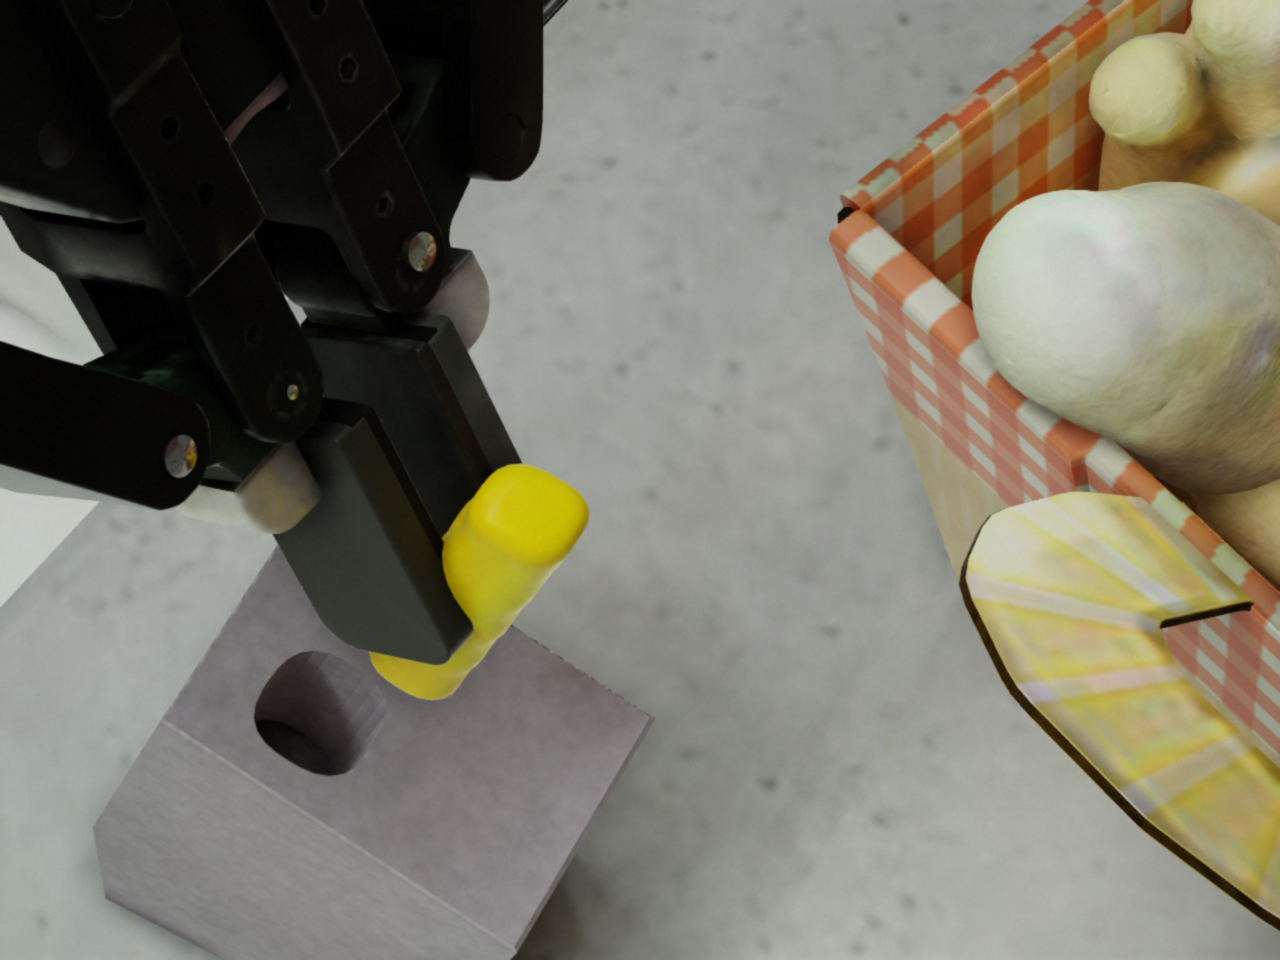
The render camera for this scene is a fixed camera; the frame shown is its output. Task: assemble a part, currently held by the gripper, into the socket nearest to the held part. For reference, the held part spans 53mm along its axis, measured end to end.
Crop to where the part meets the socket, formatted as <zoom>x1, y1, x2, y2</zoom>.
<zoom>190, 400, 610, 820</zoom>
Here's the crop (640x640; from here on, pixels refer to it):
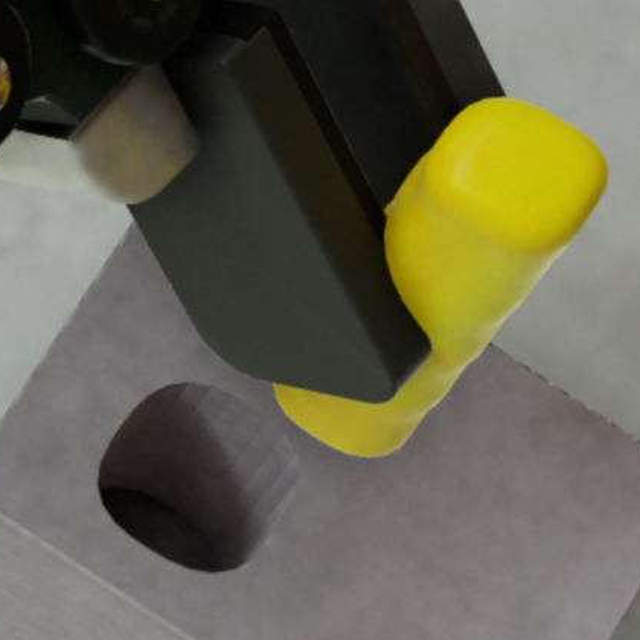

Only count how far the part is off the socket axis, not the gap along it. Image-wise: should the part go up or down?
Up

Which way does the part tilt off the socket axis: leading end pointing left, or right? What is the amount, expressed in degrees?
0°

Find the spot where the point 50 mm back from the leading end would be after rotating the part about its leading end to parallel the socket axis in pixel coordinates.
(522, 163)

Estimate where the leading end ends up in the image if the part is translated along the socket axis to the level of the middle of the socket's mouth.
(269, 495)

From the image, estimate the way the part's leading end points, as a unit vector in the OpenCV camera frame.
[-0.30, 0.37, 0.88]

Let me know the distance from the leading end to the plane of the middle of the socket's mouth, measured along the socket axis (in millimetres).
25.9 mm

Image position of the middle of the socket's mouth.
(200, 477)

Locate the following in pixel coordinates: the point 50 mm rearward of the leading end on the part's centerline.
(517, 174)

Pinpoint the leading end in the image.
(348, 391)

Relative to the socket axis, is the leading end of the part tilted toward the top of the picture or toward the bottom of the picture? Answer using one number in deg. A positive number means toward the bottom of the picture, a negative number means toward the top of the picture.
-1

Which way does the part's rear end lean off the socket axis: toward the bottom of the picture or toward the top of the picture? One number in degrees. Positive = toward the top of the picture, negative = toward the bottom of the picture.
-1
